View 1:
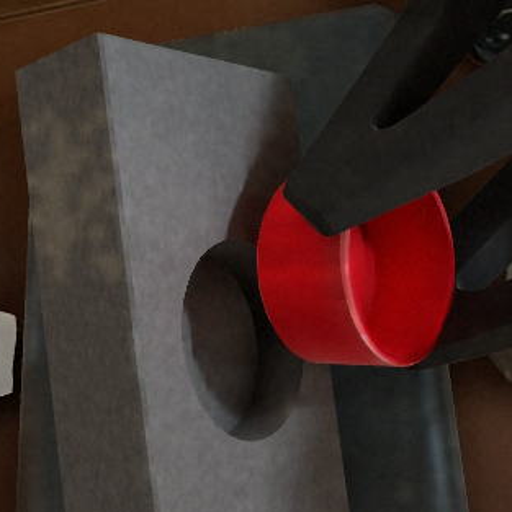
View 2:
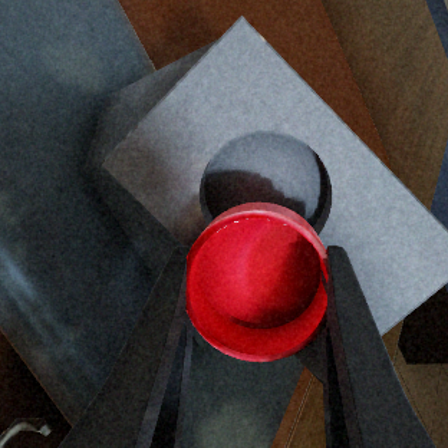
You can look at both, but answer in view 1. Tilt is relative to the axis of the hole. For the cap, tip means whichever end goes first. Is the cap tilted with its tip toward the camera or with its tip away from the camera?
It's tilted 4° with its tip away from the camera.

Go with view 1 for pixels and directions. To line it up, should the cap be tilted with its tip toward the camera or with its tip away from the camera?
Tilt it 4° with its tip toward the camera.

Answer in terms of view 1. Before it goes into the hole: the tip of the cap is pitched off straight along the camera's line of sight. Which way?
Away from the lens

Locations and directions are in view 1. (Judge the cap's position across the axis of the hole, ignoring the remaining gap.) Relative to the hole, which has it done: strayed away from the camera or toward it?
away

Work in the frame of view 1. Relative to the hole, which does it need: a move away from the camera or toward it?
toward

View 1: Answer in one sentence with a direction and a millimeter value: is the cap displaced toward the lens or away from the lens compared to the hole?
It is displaced 11.7 mm away from the lens.

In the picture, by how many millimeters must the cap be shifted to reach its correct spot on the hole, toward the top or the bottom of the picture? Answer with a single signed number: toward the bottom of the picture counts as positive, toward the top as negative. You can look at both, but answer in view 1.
+9.8 mm

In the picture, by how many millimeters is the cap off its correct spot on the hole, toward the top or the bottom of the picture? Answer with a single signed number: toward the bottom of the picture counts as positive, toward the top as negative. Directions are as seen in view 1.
-9.8 mm

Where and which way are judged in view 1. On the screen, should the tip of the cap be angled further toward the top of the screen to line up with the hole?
No

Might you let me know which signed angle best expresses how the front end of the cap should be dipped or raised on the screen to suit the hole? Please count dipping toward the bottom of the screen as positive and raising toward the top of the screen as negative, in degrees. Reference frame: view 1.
+4°

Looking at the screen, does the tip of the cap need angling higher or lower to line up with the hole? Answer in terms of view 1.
Lower
